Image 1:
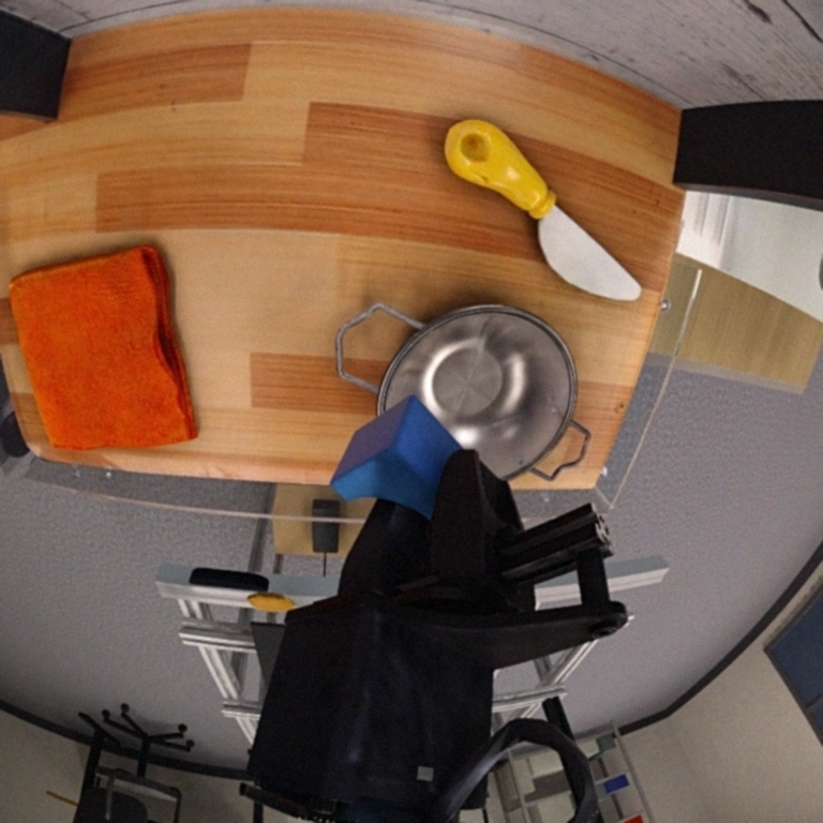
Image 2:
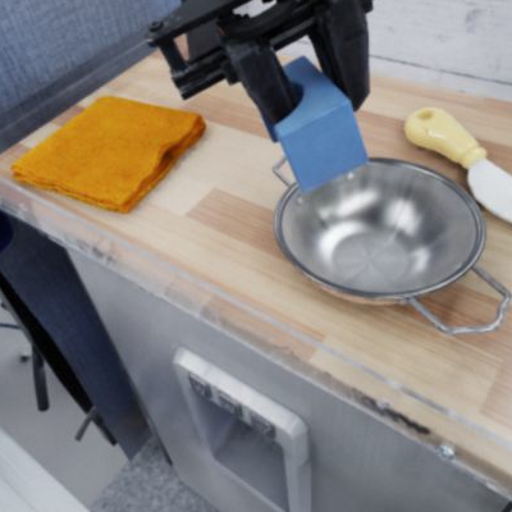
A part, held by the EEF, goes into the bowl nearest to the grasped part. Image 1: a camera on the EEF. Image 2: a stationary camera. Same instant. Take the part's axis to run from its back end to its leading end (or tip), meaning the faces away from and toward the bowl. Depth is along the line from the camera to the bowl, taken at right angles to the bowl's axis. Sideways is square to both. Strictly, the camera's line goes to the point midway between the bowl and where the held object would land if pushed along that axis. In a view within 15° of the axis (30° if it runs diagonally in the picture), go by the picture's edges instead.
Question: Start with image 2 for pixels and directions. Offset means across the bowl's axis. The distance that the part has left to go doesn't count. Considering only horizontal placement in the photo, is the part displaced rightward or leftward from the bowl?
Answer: It's displaced leftward.
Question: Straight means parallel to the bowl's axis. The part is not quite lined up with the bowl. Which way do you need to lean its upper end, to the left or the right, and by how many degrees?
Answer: To the right, 18°
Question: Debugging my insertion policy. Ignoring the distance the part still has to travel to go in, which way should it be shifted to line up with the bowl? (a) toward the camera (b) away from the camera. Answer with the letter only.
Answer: a
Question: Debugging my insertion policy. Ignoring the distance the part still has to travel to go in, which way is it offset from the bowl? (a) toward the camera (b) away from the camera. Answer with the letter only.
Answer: b
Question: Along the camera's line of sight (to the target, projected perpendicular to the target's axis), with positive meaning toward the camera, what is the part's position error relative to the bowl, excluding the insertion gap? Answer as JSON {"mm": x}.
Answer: {"mm": -6.1}
